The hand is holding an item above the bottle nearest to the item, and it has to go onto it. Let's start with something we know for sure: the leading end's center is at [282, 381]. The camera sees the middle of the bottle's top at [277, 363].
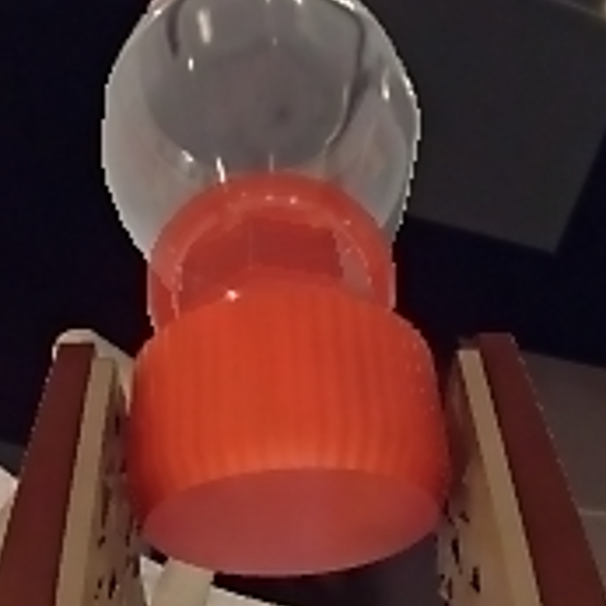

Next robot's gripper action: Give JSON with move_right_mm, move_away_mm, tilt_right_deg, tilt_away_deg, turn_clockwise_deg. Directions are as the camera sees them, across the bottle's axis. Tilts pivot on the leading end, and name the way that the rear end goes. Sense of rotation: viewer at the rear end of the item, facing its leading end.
{"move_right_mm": -0.4, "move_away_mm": 2.8, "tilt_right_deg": 1, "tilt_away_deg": -25, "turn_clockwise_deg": 0}
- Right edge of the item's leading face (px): [431, 371]
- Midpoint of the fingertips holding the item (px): [286, 426]
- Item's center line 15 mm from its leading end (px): [291, 520]
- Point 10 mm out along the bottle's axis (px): [281, 417]
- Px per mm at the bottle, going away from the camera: 7.6
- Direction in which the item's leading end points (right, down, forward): [-0.07, -0.81, 0.58]
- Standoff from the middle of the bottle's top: 7.7 mm
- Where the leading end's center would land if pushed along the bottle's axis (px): [279, 341]
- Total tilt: 25°
